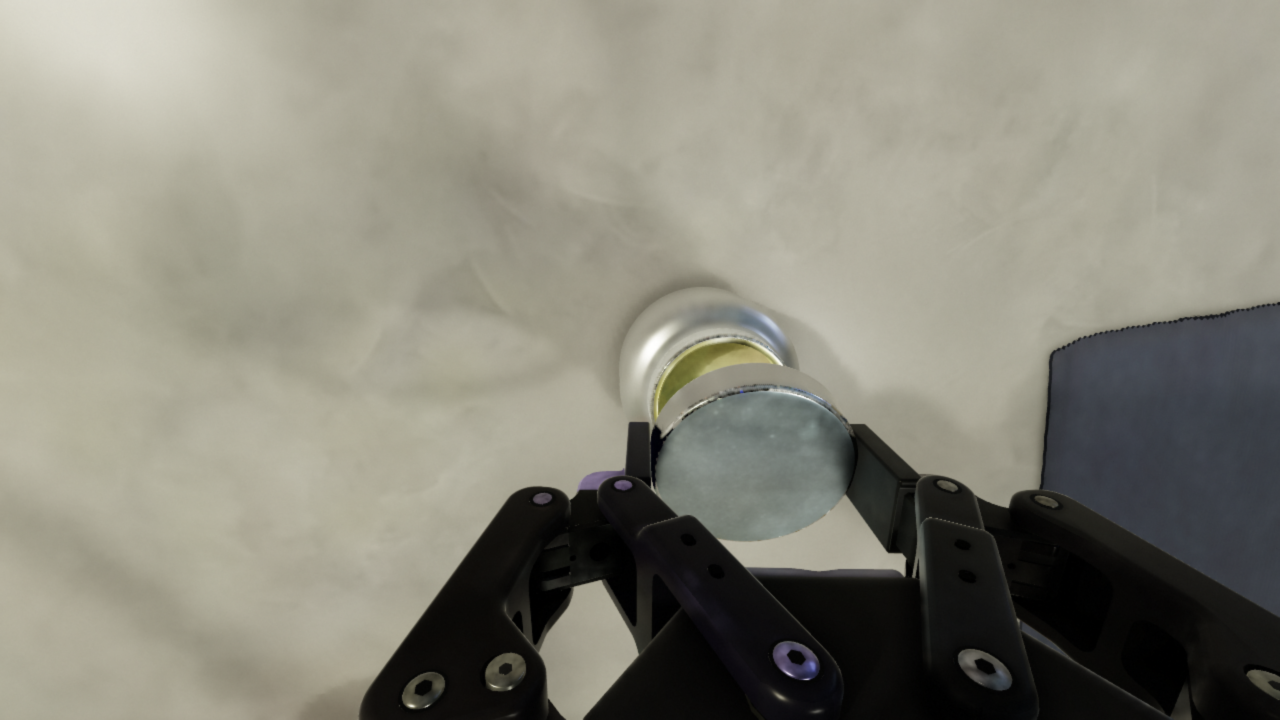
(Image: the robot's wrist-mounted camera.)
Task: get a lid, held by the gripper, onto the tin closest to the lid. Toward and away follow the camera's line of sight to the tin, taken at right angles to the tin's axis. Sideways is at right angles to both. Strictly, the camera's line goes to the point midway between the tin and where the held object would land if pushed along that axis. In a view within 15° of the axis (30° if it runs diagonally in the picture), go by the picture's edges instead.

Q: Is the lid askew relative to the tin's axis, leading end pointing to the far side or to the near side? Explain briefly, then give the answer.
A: Leading end at [746, 445]
10 mm back along its center line: [751, 465]
If it were straight, that would be at [755, 459]
The difference has a component of 4.6 px to the far side
At about 2.84 px/mm, that's 4.6 / 2.84 = 1.6 mm
Its rear end leans asin(1.6 / 10) = 9° that way, so its leading end points to the near side
=> Near side

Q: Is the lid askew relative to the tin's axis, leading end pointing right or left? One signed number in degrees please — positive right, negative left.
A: 11

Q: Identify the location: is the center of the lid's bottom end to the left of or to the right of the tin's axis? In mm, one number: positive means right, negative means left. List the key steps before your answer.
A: Leading end at [746, 445], tin at [723, 406]
Gap along the axis ≈ 35.6 mm
Pushed straight on, it lands at [722, 406]
Its miss has a component of 1.0 px left
Scale that way ≈ 2.51 px/mm
Offset = 1.0 / 2.51 = 0.4 mm
=> -0.4
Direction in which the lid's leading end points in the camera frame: [0.02, -0.49, 0.87]
